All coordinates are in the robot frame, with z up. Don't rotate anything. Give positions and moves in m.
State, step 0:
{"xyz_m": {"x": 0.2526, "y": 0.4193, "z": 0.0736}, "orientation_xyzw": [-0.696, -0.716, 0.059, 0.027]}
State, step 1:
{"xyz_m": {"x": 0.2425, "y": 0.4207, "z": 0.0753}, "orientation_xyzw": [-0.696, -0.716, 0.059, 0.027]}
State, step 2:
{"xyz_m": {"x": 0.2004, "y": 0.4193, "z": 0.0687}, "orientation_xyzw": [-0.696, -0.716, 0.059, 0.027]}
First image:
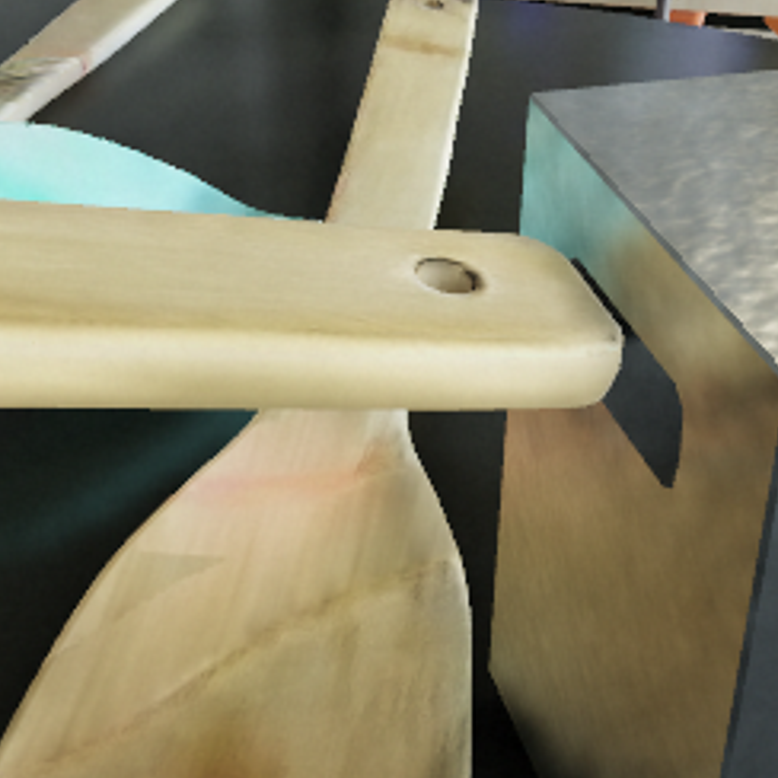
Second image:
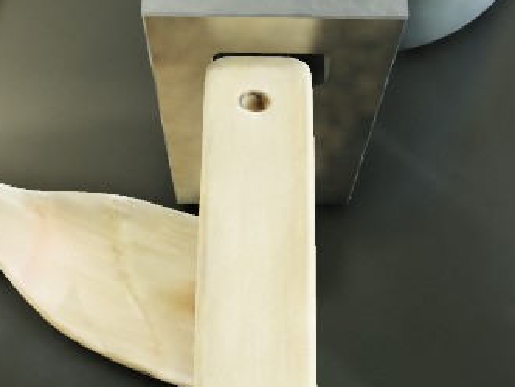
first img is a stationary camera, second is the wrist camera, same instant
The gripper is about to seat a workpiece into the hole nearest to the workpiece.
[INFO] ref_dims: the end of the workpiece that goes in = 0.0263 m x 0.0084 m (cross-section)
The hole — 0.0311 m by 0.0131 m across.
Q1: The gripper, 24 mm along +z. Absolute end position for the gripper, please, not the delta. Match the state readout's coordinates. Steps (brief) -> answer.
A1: Now at {"x": 0.2004, "y": 0.4193, "z": 0.0687}
Move by {"x": 0.0000, "y": 0.0000, "z": 0.0240}
x: 0.2004 + 0.0000 = 0.2004
y: 0.4193 + 0.0000 = 0.4193
z: 0.0687 + 0.0240 = 0.0927
So: {"x": 0.2004, "y": 0.4193, "z": 0.0927}
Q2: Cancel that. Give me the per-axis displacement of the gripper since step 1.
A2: {"x": -0.0421, "y": -0.0014, "z": -0.0066}
